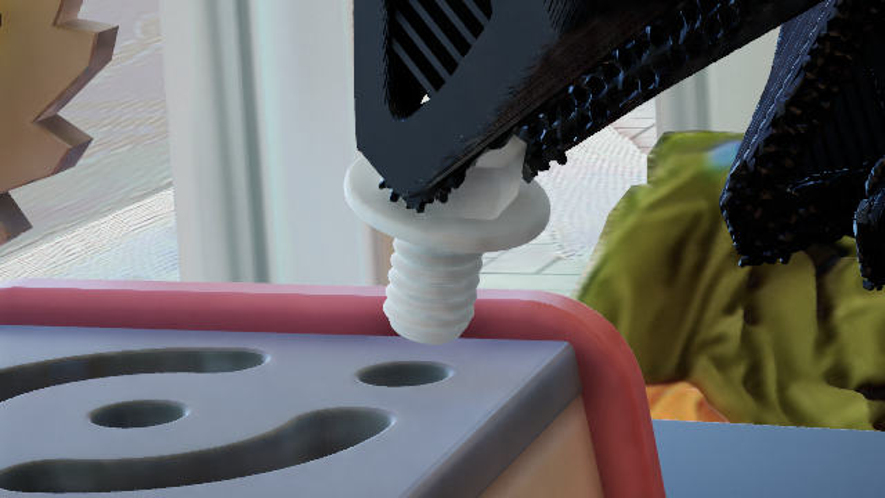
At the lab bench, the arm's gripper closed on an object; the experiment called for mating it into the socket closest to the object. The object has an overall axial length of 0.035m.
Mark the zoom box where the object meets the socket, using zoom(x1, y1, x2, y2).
zoom(280, 148, 630, 498)
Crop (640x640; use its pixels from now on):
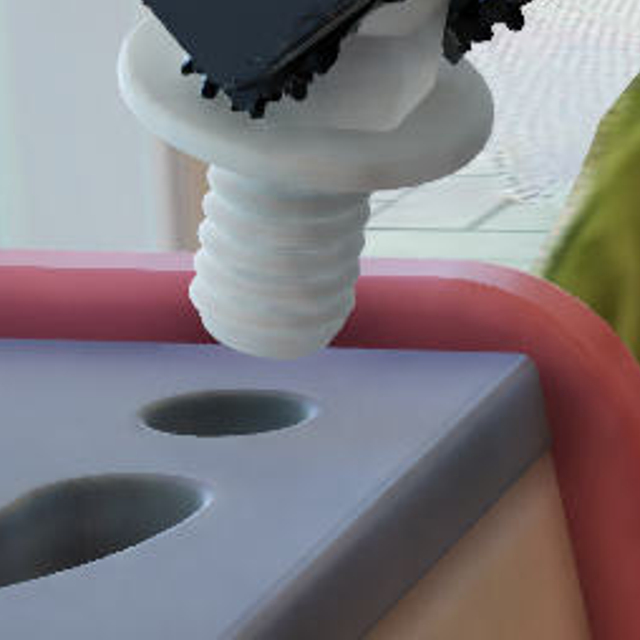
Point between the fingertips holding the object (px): (295, 26)
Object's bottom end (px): (267, 322)
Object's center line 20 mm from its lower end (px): (299, 130)

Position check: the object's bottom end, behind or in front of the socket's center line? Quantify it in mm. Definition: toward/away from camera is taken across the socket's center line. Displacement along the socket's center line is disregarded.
In front, 4.5 mm

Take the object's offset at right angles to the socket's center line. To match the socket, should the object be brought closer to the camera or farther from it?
Farther
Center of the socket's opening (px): (228, 413)
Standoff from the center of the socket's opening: 9.5 mm
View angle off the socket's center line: 75.6°

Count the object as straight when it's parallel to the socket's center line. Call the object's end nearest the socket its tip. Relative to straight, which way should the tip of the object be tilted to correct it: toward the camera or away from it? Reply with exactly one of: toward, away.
toward

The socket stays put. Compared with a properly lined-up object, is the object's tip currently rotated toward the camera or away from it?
The tip is rotated 16.1° away from the camera.

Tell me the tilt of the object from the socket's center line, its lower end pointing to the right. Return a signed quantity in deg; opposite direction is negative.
-11.5

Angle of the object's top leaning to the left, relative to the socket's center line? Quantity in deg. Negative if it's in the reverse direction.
-11.5
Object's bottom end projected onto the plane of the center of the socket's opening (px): (274, 423)
